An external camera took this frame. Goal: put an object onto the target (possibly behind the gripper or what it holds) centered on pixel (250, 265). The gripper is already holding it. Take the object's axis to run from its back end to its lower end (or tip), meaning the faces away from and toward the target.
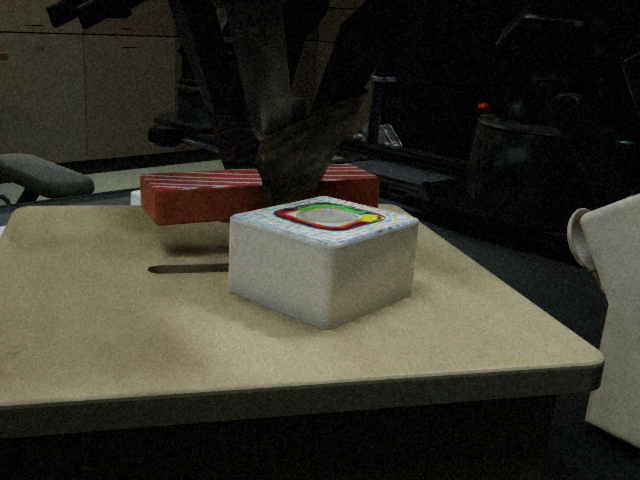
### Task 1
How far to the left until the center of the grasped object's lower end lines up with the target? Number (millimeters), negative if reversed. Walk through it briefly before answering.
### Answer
Lower end at (261, 208), target at (250, 265)
Gap along the axis ≈ 11.3 mm
Pushed straight on, it lands at (260, 241)
Its miss has a component of 9.6 px to the right
Scale that way ≈ 3.16 px/mm
Offset = 9.6 / 3.16 = 3.0 mm
So: 3.0

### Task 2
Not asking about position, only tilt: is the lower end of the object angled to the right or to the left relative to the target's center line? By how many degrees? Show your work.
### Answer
Lower end at (261, 208)
10 mm back along its center line: (262, 178)
If it were straight, that would be at (263, 178)
The difference has a component of 0.8 px to the left
At about 3.08 px/mm, that's 0.8 / 3.08 = 0.3 mm
Its back end leans asin(0.3 / 10) = 2° that way, so its lower end points to the right
So: Right, 2°

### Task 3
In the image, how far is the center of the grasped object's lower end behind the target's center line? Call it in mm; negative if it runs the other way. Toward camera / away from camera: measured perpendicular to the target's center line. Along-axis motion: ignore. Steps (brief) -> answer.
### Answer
Lower end at (261, 208), target at (250, 265)
Gap along the axis ≈ 11.3 mm
Pushed straight on, it lands at (260, 241)
Its miss has a component of 25.0 px away from the viewer
Scale that way ≈ 0.97 px/mm
Offset = 25.0 / 0.97 = 25.8 mm
So: 25.8

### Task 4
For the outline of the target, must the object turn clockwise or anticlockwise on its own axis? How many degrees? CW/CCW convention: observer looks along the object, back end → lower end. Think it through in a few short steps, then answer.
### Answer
Across its lower end, its midline runs from (147, 216) to (363, 201)
Matched to the target, that would run from (145, 212) to (369, 205)
So it's rolled about 9° anticlockwise
So: Clockwise, 9°
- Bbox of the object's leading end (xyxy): [140, 193, 379, 227]
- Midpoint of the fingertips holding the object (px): (261, 208)
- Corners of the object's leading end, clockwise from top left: (140, 207), (348, 193), (379, 209), (156, 227)
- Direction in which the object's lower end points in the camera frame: [-0.03, 0.96, 0.29]
